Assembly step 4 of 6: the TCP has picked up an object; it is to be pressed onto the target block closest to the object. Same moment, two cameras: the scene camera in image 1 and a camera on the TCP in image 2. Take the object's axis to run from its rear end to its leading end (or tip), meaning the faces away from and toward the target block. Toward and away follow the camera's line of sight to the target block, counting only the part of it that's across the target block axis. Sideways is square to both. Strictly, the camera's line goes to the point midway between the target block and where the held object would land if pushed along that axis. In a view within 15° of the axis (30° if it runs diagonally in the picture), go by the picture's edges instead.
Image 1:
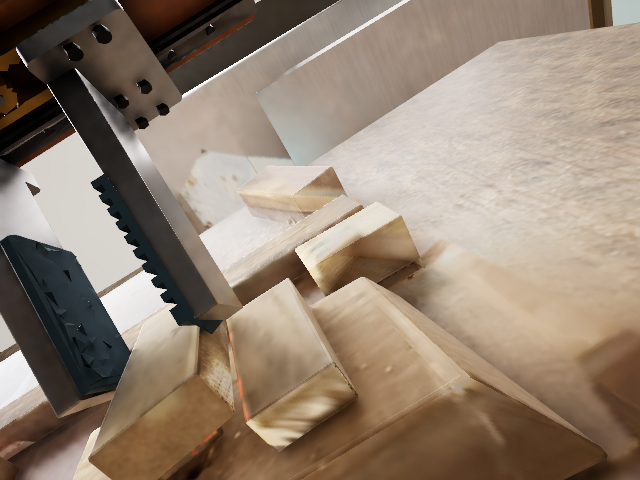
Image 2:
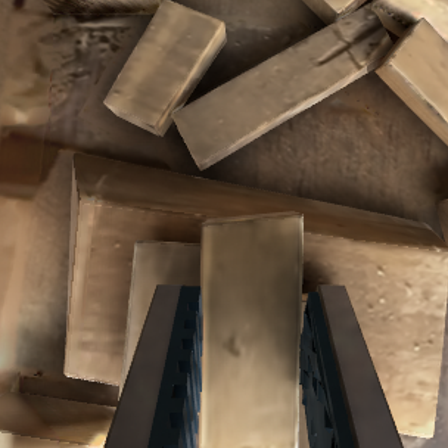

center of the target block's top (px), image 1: (270, 336)
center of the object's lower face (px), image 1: (193, 378)
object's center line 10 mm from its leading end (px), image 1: (168, 352)
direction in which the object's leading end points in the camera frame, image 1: [0.52, 0.79, 0.34]
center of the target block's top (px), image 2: (171, 324)
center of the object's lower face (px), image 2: (249, 314)
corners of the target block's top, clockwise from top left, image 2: (133, 238), (222, 243), (211, 417), (114, 414)
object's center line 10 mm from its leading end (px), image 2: (249, 330)
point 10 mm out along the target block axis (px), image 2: (161, 334)
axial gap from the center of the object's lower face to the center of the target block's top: 5.6 mm
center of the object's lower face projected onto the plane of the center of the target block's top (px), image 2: (249, 310)
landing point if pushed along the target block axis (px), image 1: (207, 391)

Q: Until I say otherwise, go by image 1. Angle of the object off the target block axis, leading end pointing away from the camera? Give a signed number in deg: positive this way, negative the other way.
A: -9

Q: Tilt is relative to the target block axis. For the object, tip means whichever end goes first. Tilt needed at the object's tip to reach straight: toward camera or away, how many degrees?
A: Away, 9°

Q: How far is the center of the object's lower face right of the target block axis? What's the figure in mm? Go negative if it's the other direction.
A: -21.1

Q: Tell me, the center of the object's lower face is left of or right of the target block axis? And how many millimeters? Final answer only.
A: left, 21.1 mm

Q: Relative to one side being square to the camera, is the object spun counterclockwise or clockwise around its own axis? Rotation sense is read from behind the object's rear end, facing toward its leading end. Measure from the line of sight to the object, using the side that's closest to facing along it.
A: clockwise

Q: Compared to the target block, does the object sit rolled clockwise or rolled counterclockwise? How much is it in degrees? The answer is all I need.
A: counterclockwise, 2°

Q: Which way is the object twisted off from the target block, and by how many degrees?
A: Counterclockwise, 2°
